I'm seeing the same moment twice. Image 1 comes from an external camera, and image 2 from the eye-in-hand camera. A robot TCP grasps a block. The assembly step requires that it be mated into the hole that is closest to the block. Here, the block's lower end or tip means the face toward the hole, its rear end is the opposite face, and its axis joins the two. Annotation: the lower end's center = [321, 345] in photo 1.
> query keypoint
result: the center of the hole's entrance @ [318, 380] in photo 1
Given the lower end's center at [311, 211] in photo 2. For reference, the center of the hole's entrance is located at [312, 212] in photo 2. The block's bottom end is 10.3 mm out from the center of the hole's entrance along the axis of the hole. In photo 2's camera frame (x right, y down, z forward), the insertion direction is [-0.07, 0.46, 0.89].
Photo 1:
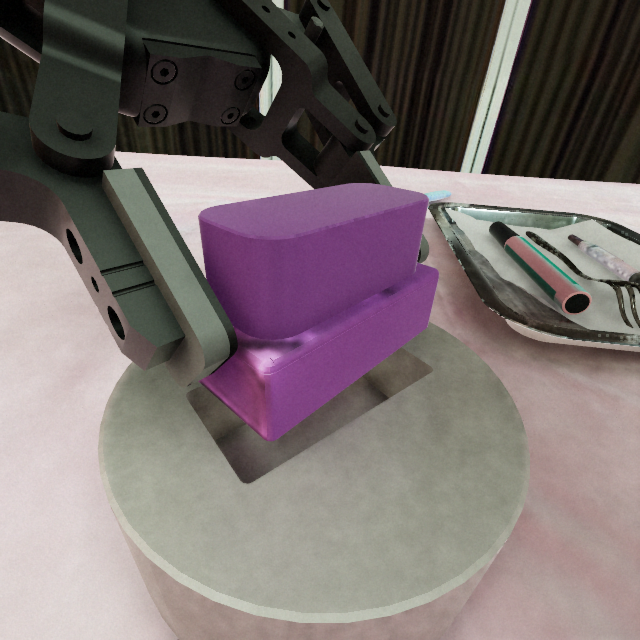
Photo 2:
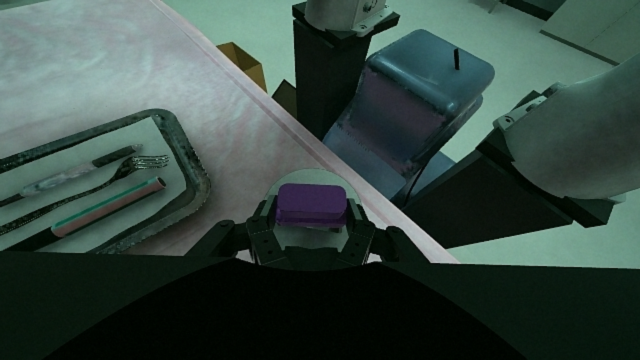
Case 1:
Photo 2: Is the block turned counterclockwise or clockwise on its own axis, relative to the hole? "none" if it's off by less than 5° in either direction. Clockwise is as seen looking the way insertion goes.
counterclockwise
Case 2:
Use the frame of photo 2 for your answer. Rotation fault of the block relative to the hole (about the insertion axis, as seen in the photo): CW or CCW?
CCW
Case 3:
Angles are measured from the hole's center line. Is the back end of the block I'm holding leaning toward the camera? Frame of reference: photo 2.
Yes.
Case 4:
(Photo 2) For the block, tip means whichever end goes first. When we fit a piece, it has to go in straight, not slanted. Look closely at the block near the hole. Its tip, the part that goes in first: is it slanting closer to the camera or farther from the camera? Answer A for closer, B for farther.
B
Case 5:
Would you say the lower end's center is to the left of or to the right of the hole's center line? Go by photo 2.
left
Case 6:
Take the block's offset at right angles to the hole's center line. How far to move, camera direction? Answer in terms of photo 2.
1.8 mm away from the camera.
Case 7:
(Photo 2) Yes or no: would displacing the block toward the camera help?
No
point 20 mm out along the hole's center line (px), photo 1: [323, 320]
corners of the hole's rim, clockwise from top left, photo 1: [183, 393], [360, 320], [435, 369], [244, 487]
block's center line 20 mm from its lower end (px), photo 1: [325, 278]
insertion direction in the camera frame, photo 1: [-0.06, 0.84, 0.53]
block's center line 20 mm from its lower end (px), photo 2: [311, 204]
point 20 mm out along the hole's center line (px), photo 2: [313, 206]
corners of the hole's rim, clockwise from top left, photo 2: [286, 192], [344, 203], [341, 233], [278, 222]
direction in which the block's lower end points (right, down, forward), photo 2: [-0.07, 0.43, 0.90]
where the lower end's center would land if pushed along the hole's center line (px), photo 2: [310, 214]
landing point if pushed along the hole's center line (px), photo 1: [319, 374]
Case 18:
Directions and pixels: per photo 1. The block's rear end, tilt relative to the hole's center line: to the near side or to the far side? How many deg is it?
1° to the far side
